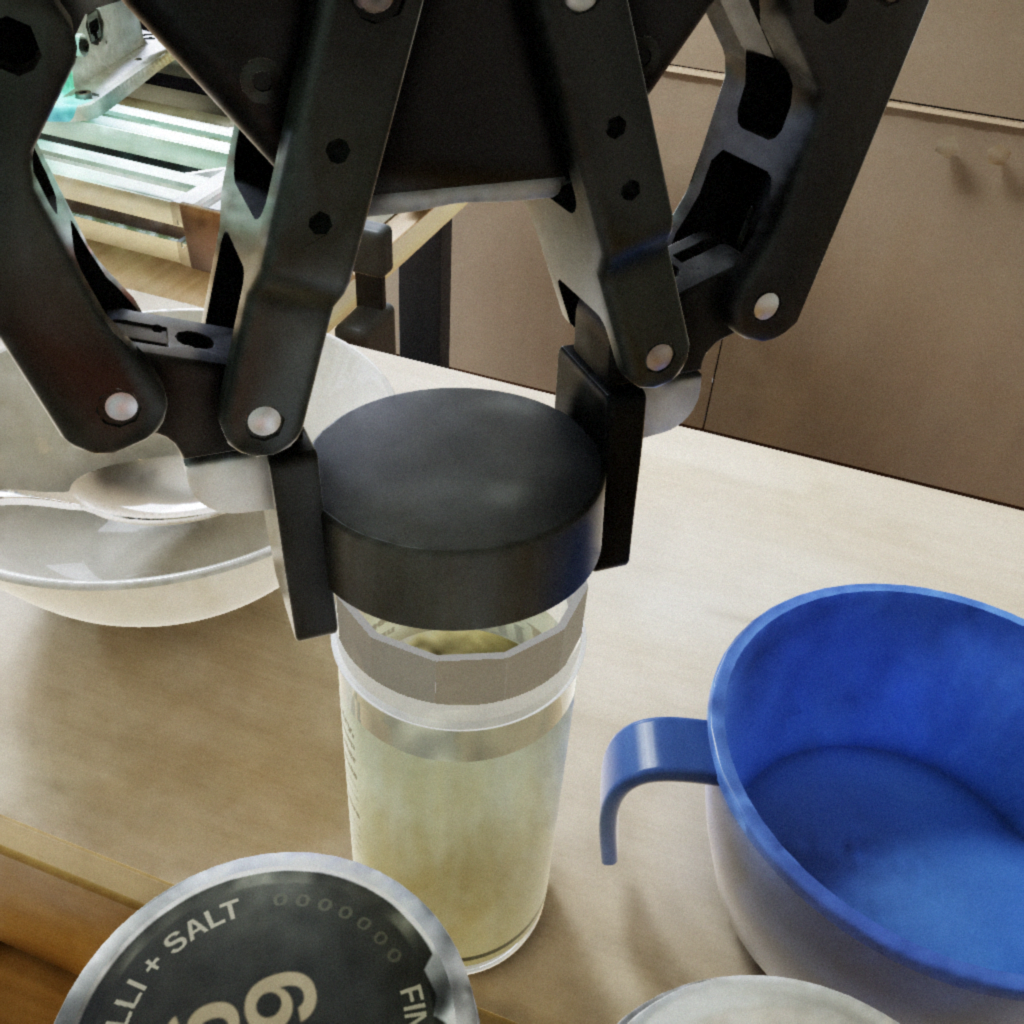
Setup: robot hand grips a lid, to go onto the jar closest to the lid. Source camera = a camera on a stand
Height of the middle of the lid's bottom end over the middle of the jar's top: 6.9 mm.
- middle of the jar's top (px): [461, 568]
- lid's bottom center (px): [456, 533]
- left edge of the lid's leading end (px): [308, 533]
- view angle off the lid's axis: 53.4°
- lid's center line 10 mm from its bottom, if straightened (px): [457, 488]
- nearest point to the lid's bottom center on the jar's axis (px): [462, 538]
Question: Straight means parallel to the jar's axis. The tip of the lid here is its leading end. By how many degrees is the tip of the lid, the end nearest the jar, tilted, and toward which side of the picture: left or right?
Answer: 2.1° to the right
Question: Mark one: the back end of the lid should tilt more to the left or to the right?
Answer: right
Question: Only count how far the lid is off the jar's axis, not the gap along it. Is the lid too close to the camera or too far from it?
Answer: Too far
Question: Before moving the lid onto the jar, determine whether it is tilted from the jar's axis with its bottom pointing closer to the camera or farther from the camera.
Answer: closer
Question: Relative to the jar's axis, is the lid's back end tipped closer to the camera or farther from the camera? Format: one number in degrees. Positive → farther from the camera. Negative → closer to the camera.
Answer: 3.8
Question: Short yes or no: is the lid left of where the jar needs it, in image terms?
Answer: Yes
